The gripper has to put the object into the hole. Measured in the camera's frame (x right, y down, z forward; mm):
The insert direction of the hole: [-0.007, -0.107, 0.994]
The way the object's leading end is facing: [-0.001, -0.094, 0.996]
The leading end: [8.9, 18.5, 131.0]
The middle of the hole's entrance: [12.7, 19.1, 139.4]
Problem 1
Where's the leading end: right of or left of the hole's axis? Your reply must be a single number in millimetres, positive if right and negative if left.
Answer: -3.8
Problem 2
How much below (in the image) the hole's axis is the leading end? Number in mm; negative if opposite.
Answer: -1.5
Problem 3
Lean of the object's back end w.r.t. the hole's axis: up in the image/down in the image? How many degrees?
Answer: Up, 1°
